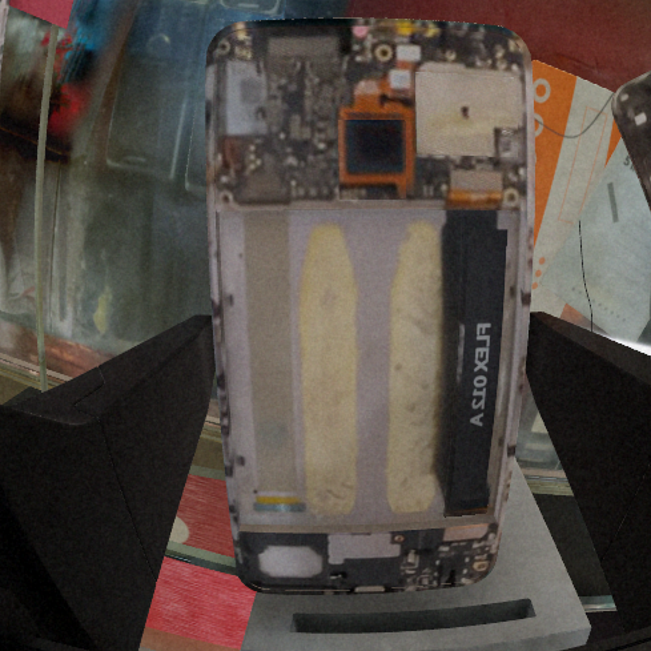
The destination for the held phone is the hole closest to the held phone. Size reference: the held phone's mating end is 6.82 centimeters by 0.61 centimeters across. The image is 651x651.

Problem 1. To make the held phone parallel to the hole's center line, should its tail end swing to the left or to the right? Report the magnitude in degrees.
left, 4 deg

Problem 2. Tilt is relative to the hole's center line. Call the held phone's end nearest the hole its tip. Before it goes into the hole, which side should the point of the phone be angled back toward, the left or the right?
It should be angled back toward the right.

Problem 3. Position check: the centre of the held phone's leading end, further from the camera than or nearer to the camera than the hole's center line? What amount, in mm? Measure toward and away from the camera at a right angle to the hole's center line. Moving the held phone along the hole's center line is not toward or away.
further, 0.3 mm

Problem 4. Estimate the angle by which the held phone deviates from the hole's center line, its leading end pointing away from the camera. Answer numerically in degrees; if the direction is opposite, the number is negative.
-2

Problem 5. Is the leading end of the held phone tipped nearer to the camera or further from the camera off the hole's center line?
nearer

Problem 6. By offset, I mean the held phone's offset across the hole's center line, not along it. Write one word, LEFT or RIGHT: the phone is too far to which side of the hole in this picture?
LEFT

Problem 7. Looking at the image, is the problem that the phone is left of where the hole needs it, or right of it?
It's left of it.

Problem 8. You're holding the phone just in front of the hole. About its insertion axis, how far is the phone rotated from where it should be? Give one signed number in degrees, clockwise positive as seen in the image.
-4°

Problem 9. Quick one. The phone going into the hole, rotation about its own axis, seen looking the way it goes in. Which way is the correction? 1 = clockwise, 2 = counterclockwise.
1
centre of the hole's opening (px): (413, 620)
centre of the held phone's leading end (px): (366, 587)
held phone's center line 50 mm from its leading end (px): (370, 429)
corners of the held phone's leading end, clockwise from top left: (254, 579), (474, 571), (479, 585), (252, 593)
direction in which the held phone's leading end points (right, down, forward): [0.01, 0.99, 0.13]
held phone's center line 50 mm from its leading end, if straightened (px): (355, 432)
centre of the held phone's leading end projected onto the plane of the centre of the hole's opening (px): (368, 622)
